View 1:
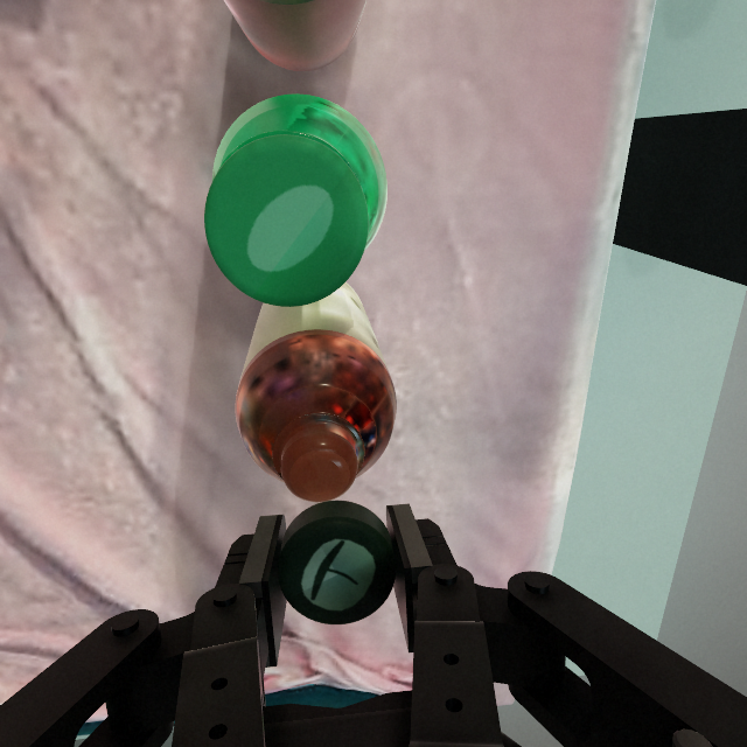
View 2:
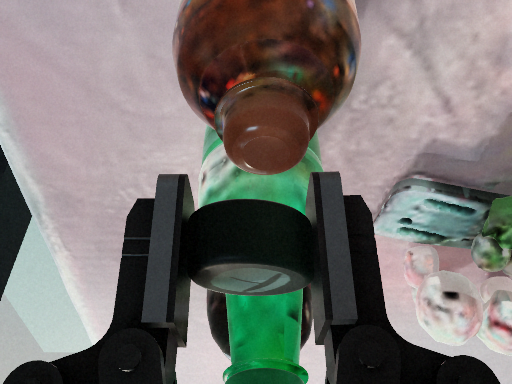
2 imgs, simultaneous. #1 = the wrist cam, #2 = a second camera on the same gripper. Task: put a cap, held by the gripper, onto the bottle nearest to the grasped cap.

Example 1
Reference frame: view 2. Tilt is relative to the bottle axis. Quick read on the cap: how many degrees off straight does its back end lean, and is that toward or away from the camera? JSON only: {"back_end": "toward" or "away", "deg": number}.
{"back_end": "away", "deg": 16}
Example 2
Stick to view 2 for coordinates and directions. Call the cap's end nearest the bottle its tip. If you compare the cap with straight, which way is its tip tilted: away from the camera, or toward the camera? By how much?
Toward the camera, 16 degrees
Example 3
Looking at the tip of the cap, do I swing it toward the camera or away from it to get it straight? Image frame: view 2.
Away
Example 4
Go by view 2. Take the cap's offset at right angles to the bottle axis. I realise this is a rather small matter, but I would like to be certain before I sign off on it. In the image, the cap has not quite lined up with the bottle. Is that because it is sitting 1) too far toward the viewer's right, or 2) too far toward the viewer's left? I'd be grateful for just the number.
2
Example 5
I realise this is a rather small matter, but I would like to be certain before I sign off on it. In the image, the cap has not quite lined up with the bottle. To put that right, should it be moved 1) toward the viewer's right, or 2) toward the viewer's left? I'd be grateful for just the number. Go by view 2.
1
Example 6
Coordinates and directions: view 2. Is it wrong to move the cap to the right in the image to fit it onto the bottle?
No
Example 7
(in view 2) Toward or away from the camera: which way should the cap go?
Away from the camera
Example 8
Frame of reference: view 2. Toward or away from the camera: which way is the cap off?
Toward the camera
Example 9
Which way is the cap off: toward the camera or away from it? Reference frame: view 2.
Toward the camera, 5 mm.
